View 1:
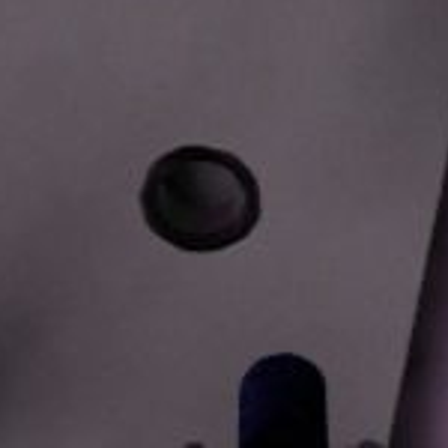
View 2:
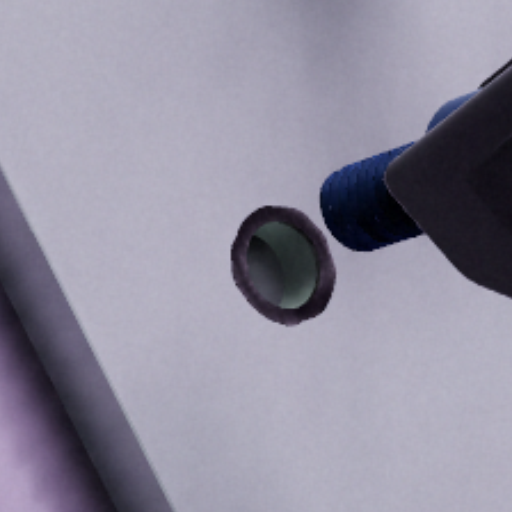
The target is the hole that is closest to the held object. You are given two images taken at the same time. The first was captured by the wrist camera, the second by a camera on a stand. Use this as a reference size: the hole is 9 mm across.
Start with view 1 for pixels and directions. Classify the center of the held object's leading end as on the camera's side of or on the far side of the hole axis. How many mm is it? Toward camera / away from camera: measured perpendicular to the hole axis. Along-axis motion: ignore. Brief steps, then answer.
View 1: leading end at (282, 388), hole at (200, 200)
View 2: leading end at (354, 209), hole at (284, 264)
Let g be the gap along the axis, d the offset away from view 1's camera, and s the offset to the right in view 1
s ≈ 8.4 mm
In view 1 it looks 16.5 mm out along the axis: 0.5 g + 0.87 d - 0.04 s = 16.5
In view 2 it looks 7.7 mm out along the axis: 0.62 g - 0.22 d - 0.75 s = 7.7
Solving: g = 24.5 mm, d = 5.3 mm
Answer: 5.3 mm to the far side
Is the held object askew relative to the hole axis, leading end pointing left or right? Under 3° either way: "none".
none
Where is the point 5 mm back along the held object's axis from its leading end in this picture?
(283, 421)
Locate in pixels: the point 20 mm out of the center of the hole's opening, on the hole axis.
(194, 308)
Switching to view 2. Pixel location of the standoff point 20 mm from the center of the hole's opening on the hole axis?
(408, 224)
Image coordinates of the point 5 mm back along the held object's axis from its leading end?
(389, 198)
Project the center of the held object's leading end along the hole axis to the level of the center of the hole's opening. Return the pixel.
(201, 261)
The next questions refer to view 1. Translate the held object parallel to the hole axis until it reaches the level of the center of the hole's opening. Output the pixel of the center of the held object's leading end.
(279, 246)
